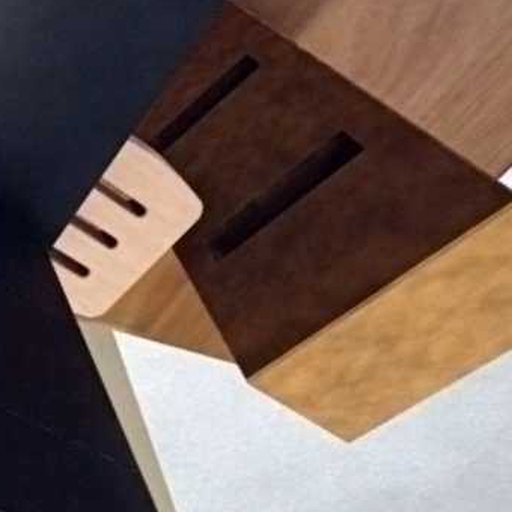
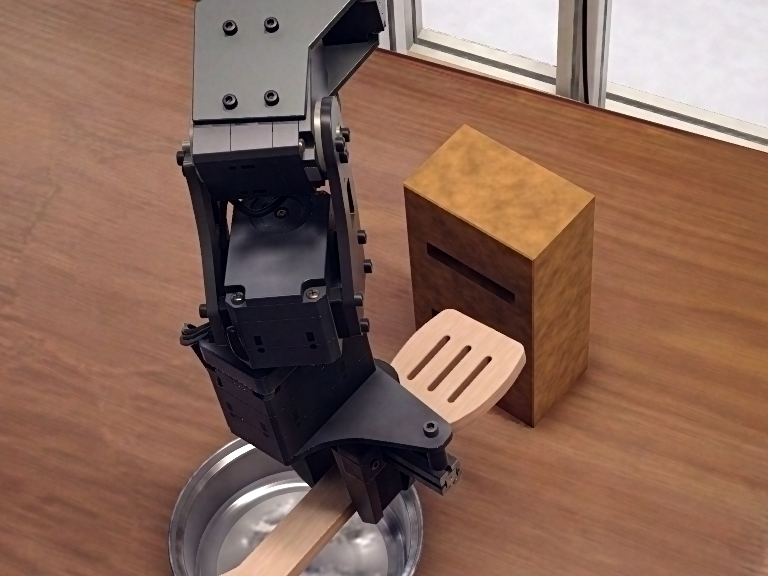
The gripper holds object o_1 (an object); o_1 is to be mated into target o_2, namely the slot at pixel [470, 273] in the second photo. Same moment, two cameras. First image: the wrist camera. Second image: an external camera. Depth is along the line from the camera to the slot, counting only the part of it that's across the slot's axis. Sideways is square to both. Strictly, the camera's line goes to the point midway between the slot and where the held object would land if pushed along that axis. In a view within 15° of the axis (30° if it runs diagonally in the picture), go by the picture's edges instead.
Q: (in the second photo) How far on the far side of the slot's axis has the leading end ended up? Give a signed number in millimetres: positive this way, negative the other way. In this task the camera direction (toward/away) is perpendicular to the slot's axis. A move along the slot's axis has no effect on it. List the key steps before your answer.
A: The second photo: leading end at [488, 331], slot at [470, 273]
The first photo: leading end at [144, 258], slot at [277, 197]
Let g be the gap along the axis, d the offset away from the second photo's camera, and s the offset to the right in the second photo
s ≈ 20.4 mm
In the second photo it looks 10.5 mm out along the axis: 0.88 g + 0.47 d - 0.01 s = 10.5
In the first photo it looks 29.7 mm across the axis (down is positive): -0.58 d + 0.82 s = 29.7
Solving: g = 24.1 mm, d = -22.4 mm
Answer: -22.4

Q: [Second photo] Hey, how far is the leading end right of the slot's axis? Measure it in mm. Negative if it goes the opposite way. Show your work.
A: Leading end at [488, 331], slot at [470, 273]
Gap along the axis ≈ 24.3 mm
Pushed straight in, it lands at [528, 290]
Its miss has a component of 52.9 px right
Scale that way ≈ 2.6 px/mm
Offset = 52.9 / 2.6 = 20.3 mm
Answer: 20.3

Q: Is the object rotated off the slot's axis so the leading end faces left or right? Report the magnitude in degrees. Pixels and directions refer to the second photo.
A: Left, 1°

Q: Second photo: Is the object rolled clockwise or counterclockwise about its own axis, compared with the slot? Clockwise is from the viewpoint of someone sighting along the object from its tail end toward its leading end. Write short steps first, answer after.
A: Across its leading end, its midline runs from [451, 311] to [527, 351]
Matched to the slot, that would run from [450, 308] to [527, 354]
So it's rolled about 7° counterclockwise
Answer: Counterclockwise

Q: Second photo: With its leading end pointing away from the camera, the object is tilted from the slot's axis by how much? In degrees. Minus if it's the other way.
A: -1

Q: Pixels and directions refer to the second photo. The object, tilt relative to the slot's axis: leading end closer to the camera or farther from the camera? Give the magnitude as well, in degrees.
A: Closer, 1°
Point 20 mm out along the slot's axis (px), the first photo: [226, 158]
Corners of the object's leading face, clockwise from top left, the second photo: [450, 305], [526, 345], [528, 357], [452, 317]
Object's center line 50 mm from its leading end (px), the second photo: [404, 422]
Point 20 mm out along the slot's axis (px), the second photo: [438, 306]
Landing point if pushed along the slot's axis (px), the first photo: [211, 301]
